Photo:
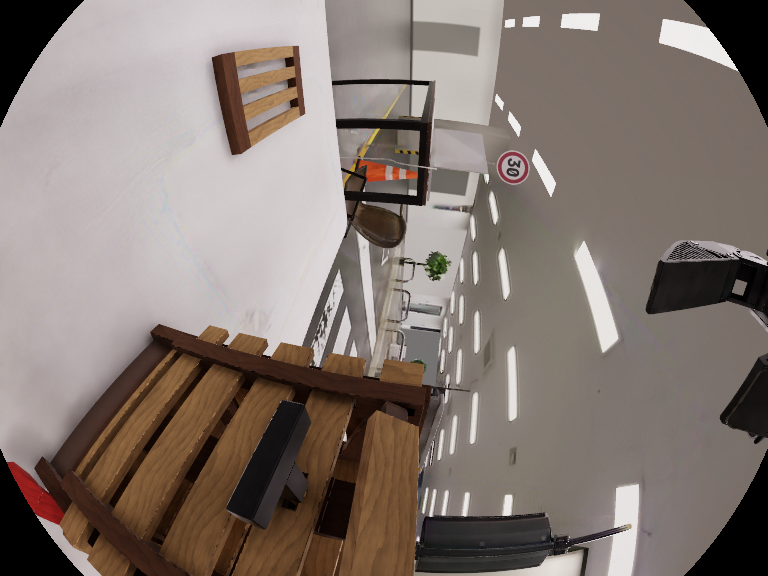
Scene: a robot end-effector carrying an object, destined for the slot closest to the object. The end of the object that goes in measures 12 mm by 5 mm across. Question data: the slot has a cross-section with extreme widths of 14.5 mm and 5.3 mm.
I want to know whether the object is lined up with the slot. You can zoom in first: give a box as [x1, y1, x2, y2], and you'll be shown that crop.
[340, 390, 460, 510]
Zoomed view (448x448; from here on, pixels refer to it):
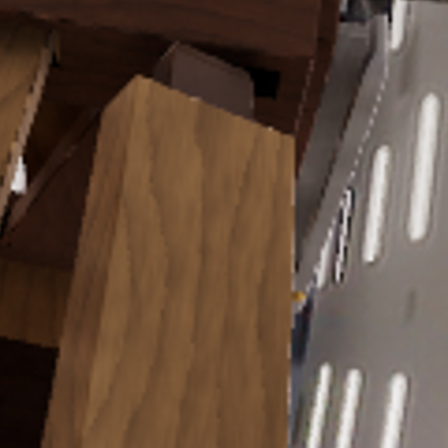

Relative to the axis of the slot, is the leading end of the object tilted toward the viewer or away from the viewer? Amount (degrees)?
away, 5.4°

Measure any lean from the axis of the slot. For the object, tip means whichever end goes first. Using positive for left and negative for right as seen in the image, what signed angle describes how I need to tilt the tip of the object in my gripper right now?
-4.0°

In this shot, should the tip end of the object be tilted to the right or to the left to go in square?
It should be tilted to the right.

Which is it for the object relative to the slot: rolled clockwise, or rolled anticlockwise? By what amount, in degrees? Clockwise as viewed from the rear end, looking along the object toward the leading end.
clockwise, 26.2°

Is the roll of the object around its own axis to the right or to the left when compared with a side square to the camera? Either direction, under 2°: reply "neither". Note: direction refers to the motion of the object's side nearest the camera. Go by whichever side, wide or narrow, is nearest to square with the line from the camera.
right

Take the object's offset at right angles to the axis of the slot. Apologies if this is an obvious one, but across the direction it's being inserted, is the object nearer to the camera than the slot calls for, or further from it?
nearer
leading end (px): (205, 62)
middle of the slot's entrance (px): (218, 77)
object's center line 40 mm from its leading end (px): (178, 340)
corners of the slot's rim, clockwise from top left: (164, 56), (276, 73), (271, 97), (162, 81)
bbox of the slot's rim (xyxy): [162, 56, 276, 97]
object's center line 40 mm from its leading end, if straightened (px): (149, 349)
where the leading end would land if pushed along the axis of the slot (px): (207, 56)
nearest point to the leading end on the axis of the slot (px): (217, 83)
